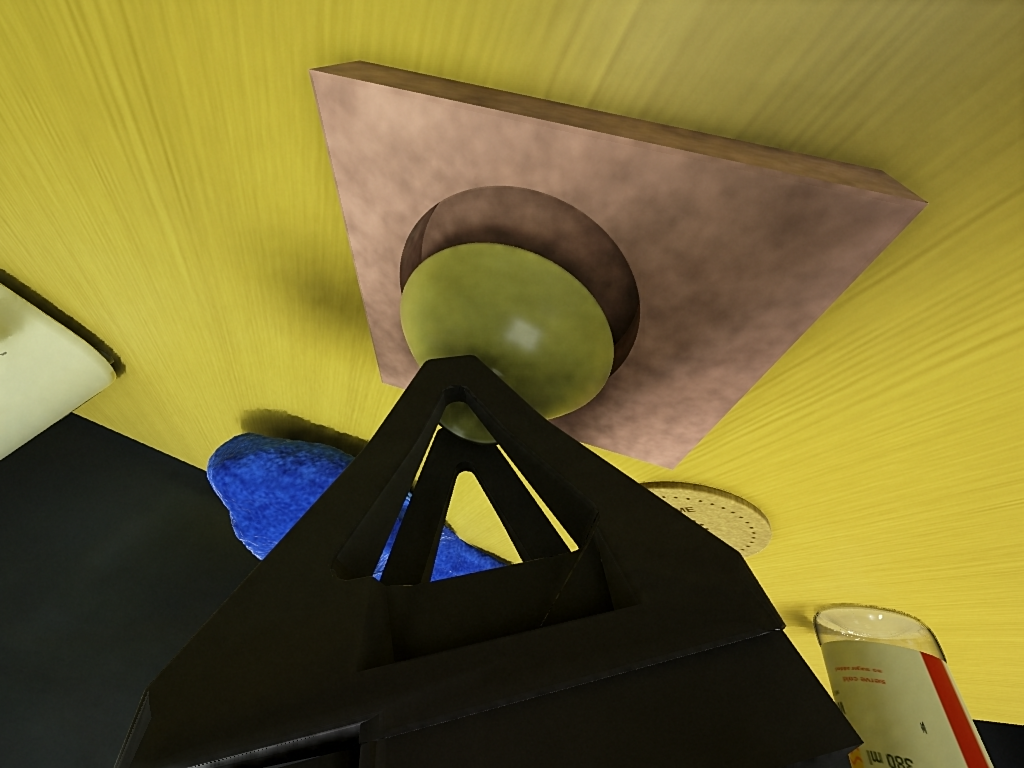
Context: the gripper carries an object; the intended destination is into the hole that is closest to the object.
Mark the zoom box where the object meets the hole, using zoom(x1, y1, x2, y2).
zoom(240, 0, 740, 500)
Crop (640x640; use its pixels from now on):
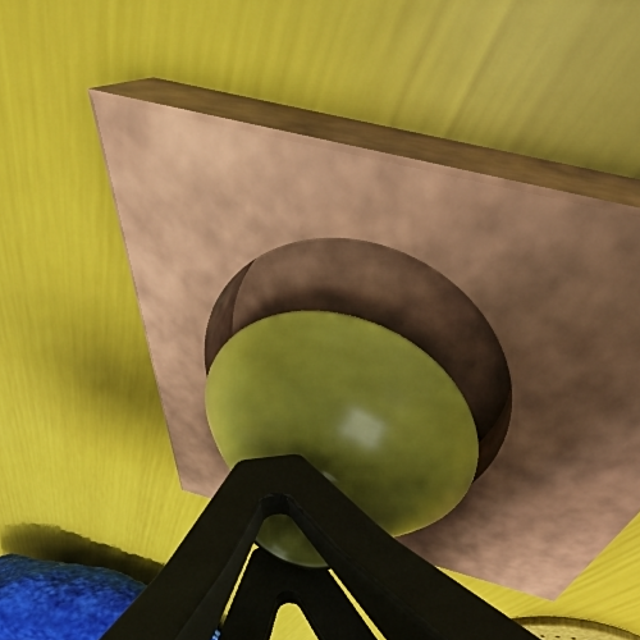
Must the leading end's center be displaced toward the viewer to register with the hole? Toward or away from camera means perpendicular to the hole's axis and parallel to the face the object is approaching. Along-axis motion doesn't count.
yes
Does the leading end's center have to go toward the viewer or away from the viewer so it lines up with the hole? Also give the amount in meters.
toward, 0.0125 m
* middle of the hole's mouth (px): [348, 407]
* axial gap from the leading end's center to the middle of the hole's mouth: 0.0011 m
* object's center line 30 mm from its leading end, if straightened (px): [299, 524]
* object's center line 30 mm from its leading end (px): [299, 525]
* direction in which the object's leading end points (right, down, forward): [0.27, -0.71, 0.65]
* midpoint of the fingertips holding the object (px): [275, 507]
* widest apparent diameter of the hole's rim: 320 px
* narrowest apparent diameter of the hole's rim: 260 px
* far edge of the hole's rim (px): [308, 495]
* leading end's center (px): [336, 443]
